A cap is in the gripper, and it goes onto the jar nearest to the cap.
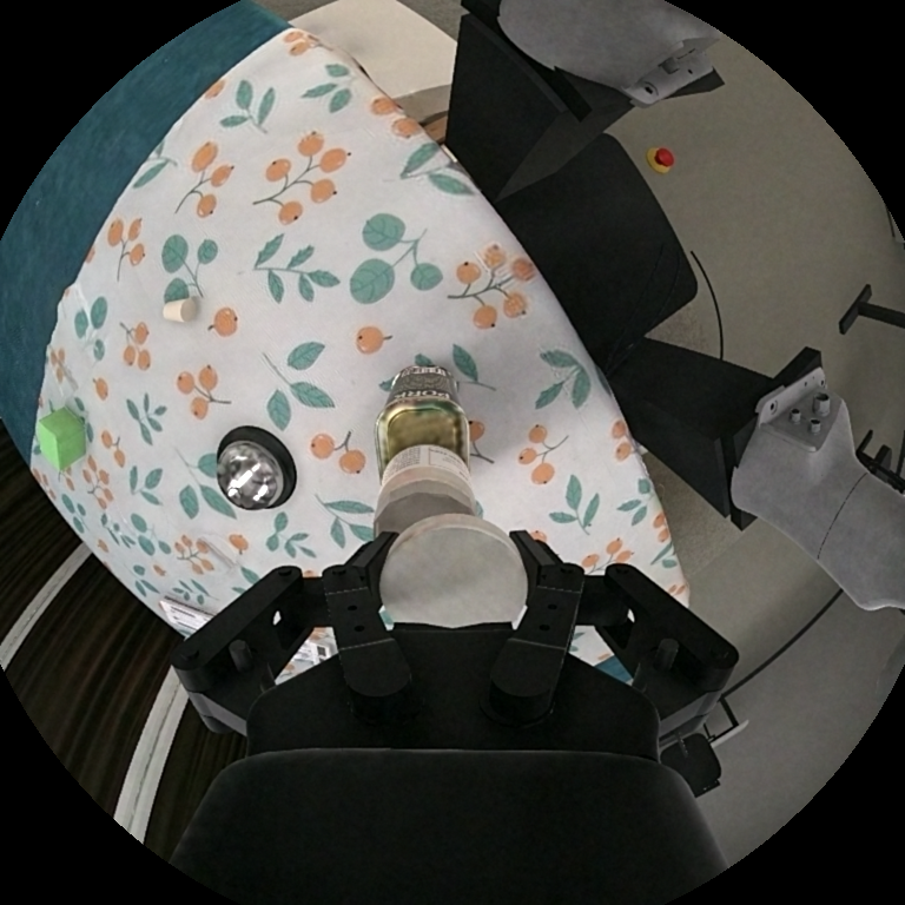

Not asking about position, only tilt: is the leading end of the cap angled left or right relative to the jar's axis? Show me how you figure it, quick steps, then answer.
Leading end at (453, 577)
10 mm back along its center line: (453, 591)
If it were straight, that would be at (455, 596)
The difference has a component of 1.9 px left
At about 2.7 px/mm, that's 1.9 / 2.7 = 0.7 mm
Its tail end leans asin(0.7 / 10) = 4° that way, so its leading end points right
Answer: Right
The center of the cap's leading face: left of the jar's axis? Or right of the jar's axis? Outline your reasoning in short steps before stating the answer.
Leading end at (453, 577), jar at (426, 538)
Gap along the axis ≈ 21.7 mm
Pushed straight on, it lands at (450, 543)
Its miss has a component of 23.5 px right
Scale that way ≈ 2.27 px/mm
Offset = 23.5 / 2.27 = 10.4 mm
Answer: Right
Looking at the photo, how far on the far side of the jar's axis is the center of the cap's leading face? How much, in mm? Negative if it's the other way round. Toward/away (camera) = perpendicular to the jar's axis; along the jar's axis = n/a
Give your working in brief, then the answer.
Leading end at (453, 577), jar at (426, 538)
Gap along the axis ≈ 21.7 mm
Pushed straight on, it lands at (450, 543)
Its miss has a component of 5.2 px away from the camera
Scale that way ≈ 1.73 px/mm
Offset = 5.2 / 1.73 = 3.0 mm
Answer: 3.0
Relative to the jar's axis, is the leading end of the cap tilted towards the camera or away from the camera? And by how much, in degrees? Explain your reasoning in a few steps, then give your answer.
Leading end at (453, 577)
10 mm back along its center line: (453, 591)
If it were straight, that would be at (455, 596)
The difference has a component of 4.6 px towards the camera
At about 1.74 px/mm, that's 4.6 / 1.74 = 2.6 mm
Its tail end leans asin(2.6 / 10) = 15° that way, so its leading end points away from the camera
Answer: 15 degrees away
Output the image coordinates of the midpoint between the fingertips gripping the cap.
(454, 552)
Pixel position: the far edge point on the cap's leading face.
(454, 630)
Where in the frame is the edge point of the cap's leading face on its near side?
(453, 513)
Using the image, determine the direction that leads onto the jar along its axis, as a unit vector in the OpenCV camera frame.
[-0.06, -0.42, 0.90]
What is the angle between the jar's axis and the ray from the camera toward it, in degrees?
39
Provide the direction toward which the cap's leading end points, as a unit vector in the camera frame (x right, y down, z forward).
[0.01, -0.17, 0.99]
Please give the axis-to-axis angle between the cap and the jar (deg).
16
